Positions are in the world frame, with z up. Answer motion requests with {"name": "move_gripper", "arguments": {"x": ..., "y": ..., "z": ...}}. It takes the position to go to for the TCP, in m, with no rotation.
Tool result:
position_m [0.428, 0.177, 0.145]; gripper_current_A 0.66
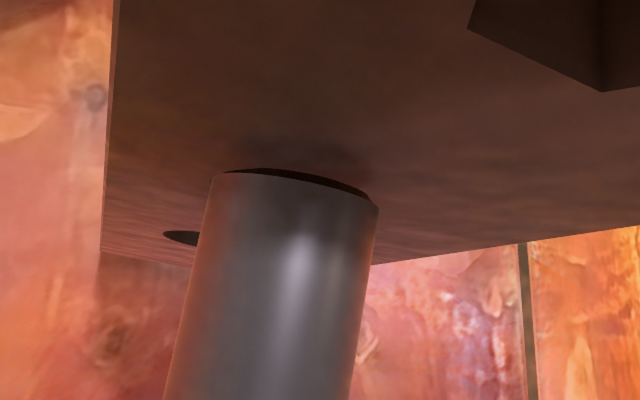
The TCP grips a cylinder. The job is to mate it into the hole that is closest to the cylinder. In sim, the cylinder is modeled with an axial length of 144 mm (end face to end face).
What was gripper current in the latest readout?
0.66 A
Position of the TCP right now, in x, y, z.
[0.428, 0.177, 0.145]
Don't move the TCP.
{"name": "move_gripper", "arguments": {"x": 0.428, "y": 0.177, "z": 0.145}}
